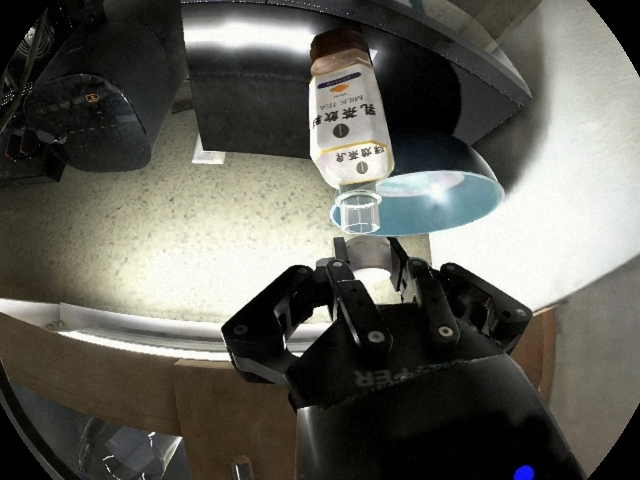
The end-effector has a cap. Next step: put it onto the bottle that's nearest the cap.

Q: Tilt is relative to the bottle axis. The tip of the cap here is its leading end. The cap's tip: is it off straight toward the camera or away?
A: Away, by 12°.
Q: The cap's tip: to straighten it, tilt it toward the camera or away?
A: Toward, by 12°.
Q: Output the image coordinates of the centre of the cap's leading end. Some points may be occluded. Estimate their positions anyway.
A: (366, 245)
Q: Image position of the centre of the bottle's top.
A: (360, 229)
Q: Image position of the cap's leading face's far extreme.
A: (366, 254)
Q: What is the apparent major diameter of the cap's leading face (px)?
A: 47
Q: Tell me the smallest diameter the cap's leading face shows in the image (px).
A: 19
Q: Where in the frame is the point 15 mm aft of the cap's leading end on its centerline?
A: (368, 266)
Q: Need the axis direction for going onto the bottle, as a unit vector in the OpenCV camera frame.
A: [-0.02, -0.97, 0.25]
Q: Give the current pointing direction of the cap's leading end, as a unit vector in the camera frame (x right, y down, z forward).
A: [0.01, -0.90, 0.43]
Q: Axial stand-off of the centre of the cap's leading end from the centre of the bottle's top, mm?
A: 11 mm
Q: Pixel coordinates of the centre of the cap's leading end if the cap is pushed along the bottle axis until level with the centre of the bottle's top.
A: (365, 228)
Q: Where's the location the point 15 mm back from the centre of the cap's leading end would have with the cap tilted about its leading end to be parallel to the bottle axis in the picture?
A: (367, 267)
